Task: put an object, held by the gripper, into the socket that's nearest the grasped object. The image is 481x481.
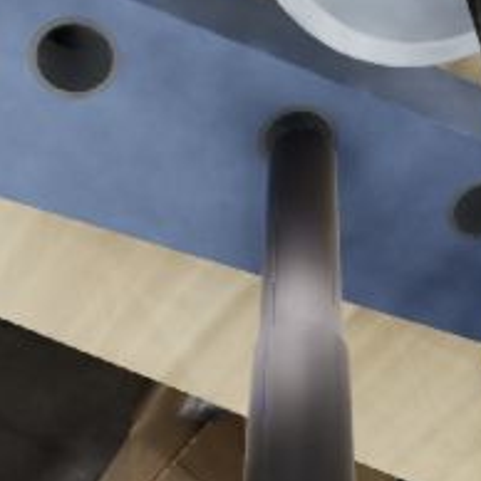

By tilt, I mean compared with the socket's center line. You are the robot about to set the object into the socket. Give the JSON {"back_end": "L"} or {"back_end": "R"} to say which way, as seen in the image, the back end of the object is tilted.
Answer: {"back_end": "L"}

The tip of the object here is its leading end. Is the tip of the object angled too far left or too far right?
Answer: Too far right

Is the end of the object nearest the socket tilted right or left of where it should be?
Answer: right

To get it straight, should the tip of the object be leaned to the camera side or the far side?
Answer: Lean it 3° to the camera side.
